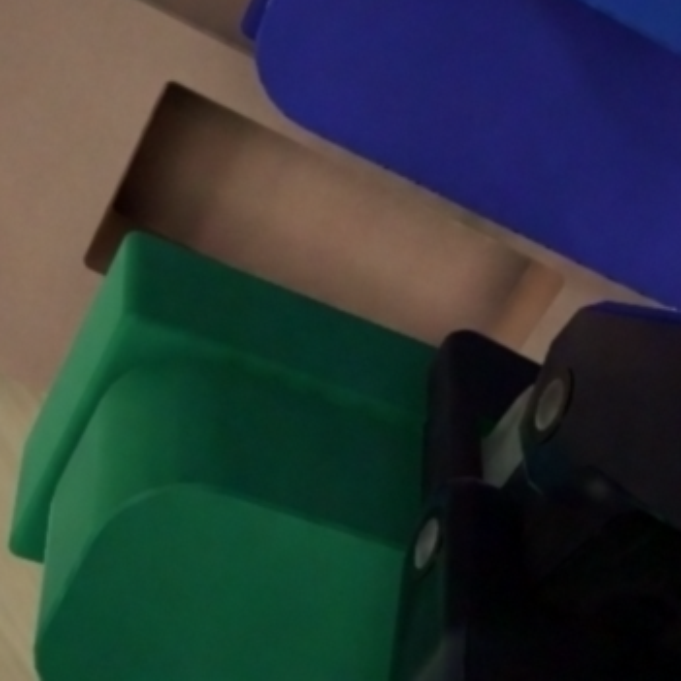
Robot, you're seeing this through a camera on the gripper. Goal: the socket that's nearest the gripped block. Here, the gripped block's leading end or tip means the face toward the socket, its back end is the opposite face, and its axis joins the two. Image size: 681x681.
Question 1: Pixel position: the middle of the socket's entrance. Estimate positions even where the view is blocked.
(324, 271)
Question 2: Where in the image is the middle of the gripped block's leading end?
(325, 431)
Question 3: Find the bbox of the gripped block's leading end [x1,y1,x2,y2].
[19, 225, 607, 594]
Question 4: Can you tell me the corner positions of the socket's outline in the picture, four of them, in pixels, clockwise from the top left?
(167, 77), (570, 277), (459, 437), (80, 265)
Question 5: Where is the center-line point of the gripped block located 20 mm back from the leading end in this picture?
(346, 541)
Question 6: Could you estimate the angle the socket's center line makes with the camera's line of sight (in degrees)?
28.8
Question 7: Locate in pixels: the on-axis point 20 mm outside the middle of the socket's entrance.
(312, 342)
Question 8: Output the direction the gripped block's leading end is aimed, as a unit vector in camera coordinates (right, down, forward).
[-0.17, -0.49, 0.86]
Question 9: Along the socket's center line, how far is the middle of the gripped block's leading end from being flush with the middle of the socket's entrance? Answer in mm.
40.1 mm
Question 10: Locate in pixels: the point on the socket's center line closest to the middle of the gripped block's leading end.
(298, 431)
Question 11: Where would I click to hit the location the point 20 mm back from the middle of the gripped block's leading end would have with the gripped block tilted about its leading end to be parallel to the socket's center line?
(310, 542)
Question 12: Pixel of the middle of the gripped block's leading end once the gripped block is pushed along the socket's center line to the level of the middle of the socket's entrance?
(346, 271)
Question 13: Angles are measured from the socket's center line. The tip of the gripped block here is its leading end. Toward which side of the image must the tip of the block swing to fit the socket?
Right
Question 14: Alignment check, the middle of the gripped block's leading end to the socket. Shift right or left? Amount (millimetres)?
3.2 mm left
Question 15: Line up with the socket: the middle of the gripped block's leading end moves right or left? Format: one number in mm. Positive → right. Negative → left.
-3.2
